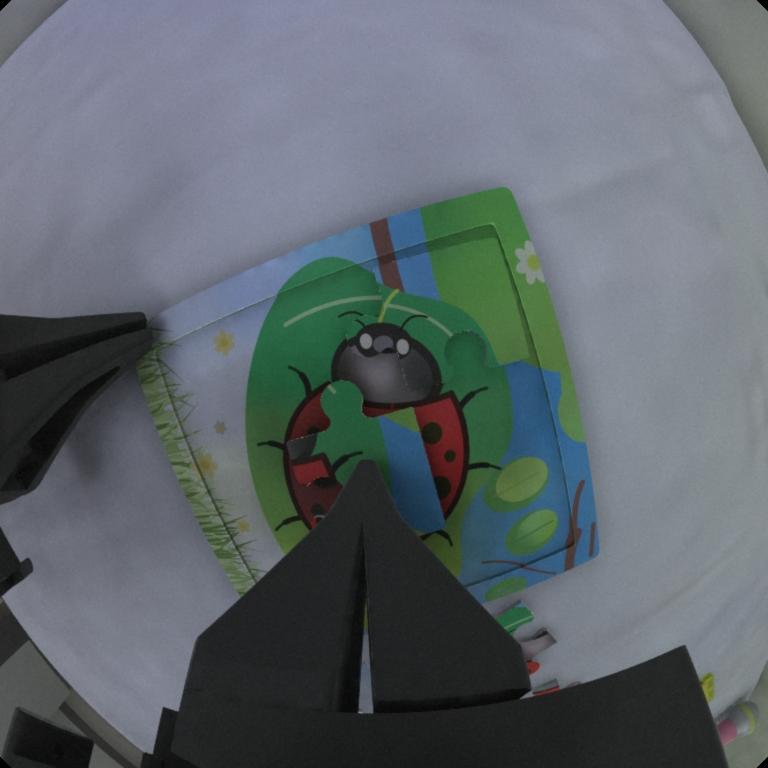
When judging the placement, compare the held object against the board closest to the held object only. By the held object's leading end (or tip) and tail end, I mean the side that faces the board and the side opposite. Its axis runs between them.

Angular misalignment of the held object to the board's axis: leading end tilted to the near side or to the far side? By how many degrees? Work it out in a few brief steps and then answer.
If it were straight, the held object would be seen about 23° from end-on
It's seen about 12° from end-on
Its tail end leans 23 - 12 = 11° to the near side, so its leading end points to the far side
=> far side, 11 deg

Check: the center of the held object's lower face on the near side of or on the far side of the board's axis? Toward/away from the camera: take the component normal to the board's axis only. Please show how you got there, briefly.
Leading end at [366, 485], board at [373, 460]
Gap along the axis ≈ 7.7 mm
Pushed straight on, it lands at [368, 477]
Its miss has a component of 16.7 px to the far side
Scale that way ≈ 2.75 px/mm
Offset = 16.7 / 2.75 = 6.1 mm
=> far side

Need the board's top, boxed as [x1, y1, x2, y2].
[155, 223, 574, 625]

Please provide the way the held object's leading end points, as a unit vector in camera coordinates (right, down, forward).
[-0.02, 0.07, 1.00]

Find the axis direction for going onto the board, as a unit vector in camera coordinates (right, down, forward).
[0.01, -0.13, 0.99]
